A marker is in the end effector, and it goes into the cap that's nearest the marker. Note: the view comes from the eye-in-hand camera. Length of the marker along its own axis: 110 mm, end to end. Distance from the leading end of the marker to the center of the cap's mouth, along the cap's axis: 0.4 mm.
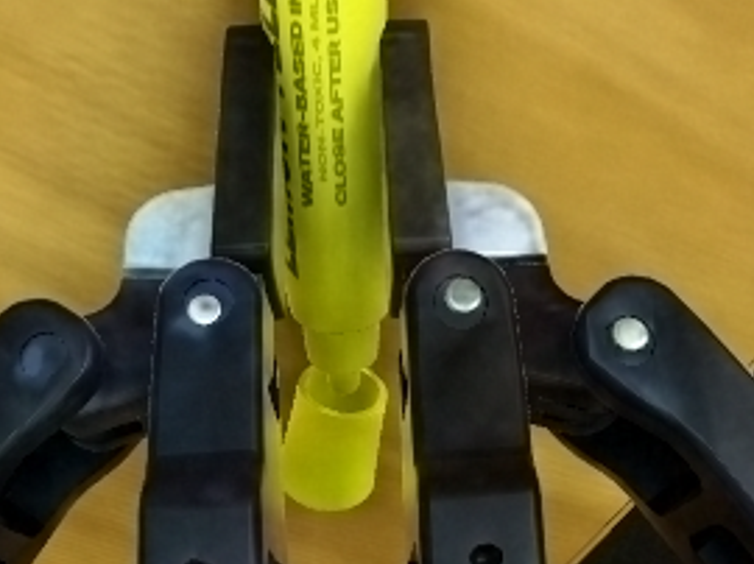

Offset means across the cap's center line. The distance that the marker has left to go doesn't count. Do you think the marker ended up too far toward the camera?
Yes
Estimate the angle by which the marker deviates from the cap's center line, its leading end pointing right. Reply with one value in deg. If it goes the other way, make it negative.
11
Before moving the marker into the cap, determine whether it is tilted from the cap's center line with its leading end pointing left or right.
right
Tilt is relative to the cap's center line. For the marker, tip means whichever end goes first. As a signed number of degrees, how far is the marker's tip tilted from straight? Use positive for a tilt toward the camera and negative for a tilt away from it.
-2°
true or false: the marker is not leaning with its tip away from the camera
false
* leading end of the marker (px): (345, 393)
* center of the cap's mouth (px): (343, 388)
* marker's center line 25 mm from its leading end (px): (338, 275)
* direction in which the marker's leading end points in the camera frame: [0.03, 0.94, 0.35]
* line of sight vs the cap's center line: 51°
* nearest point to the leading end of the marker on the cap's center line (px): (343, 386)
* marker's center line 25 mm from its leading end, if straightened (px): (369, 276)
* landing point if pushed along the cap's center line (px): (344, 394)
